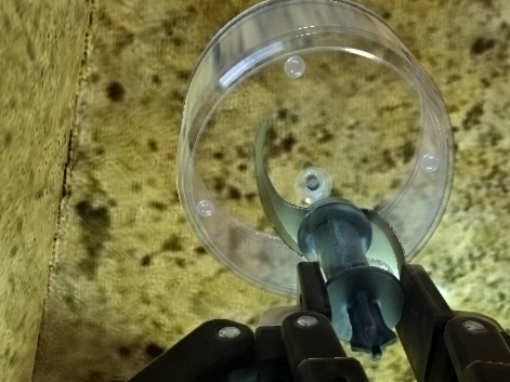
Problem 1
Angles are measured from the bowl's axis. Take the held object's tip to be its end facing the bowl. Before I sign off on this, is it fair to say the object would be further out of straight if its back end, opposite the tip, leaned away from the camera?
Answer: Yes
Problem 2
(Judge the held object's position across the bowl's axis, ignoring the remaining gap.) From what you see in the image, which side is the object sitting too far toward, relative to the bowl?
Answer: The right
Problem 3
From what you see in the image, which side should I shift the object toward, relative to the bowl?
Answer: The left
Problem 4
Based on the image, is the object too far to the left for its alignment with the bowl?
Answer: No
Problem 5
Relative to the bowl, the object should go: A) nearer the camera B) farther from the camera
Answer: A
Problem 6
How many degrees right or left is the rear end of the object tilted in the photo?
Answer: 2.7° right.
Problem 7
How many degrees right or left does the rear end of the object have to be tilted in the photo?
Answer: 2.7° left.
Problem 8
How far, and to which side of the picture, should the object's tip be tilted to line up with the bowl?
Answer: 2.7° to the right
